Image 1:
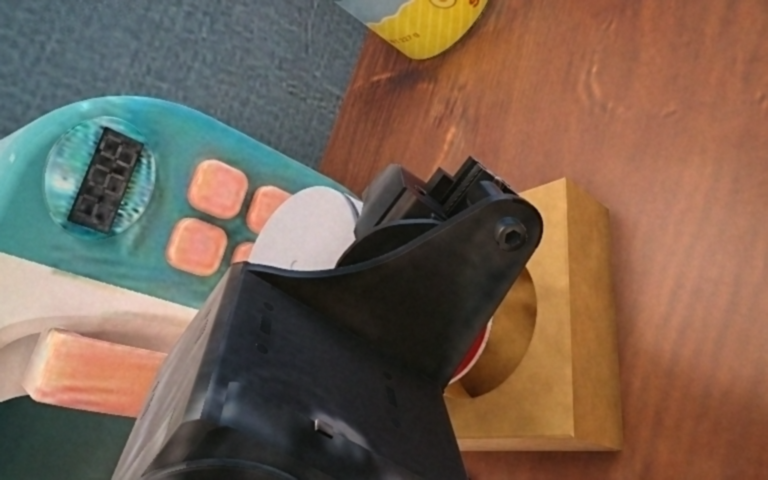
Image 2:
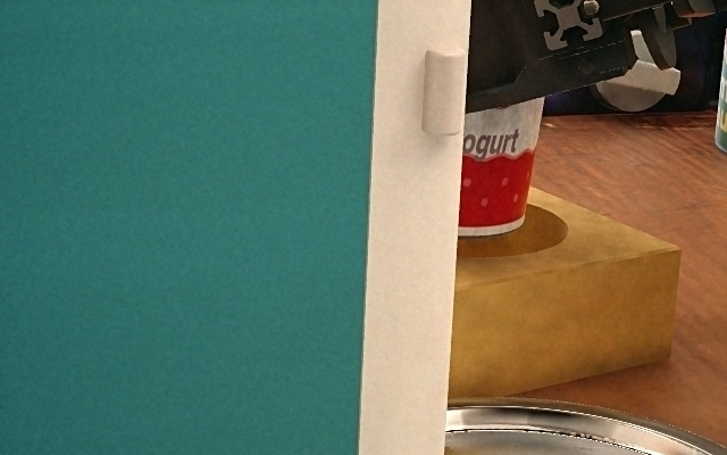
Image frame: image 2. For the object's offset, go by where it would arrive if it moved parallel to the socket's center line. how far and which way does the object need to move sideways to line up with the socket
7.9 mm right
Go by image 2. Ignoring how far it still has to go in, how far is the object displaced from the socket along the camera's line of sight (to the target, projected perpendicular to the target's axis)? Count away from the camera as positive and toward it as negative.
-5.9 mm
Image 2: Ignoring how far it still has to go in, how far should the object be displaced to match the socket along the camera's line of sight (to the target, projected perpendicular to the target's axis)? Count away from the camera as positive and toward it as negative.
+5.9 mm
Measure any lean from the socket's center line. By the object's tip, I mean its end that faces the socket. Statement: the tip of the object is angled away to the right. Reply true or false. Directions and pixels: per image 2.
false
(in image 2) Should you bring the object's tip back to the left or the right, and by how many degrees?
The right, 5°
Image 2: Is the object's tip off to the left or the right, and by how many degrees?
The left, 5°
